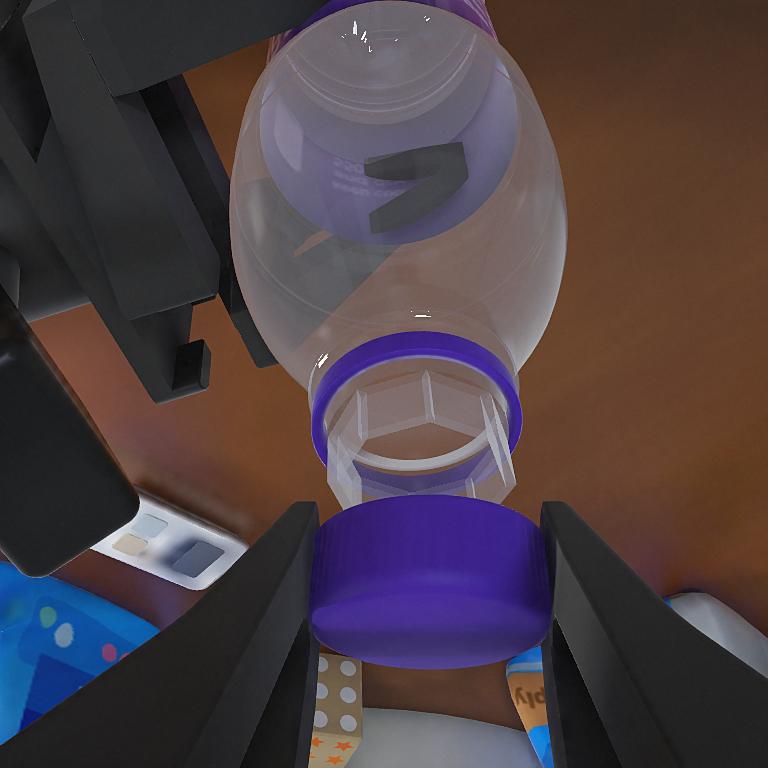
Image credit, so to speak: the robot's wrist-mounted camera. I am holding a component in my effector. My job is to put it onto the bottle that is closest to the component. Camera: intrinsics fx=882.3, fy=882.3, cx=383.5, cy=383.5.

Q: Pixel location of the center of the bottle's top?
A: (422, 483)

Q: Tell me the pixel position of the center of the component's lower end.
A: (428, 547)

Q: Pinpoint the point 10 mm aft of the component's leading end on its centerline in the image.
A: (429, 623)

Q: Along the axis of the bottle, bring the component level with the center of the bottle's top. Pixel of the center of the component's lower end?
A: (425, 509)

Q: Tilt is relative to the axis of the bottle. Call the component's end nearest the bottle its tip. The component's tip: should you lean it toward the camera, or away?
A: away

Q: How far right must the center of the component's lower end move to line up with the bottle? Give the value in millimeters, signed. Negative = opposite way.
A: 0.0

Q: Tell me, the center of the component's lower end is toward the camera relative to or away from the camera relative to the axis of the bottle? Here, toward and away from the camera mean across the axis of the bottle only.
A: Away

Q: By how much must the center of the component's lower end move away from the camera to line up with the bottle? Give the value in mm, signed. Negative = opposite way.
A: -5.2

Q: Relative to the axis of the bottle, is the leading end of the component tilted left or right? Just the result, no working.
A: Right

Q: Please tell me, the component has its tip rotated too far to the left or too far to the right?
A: Too far to the right.
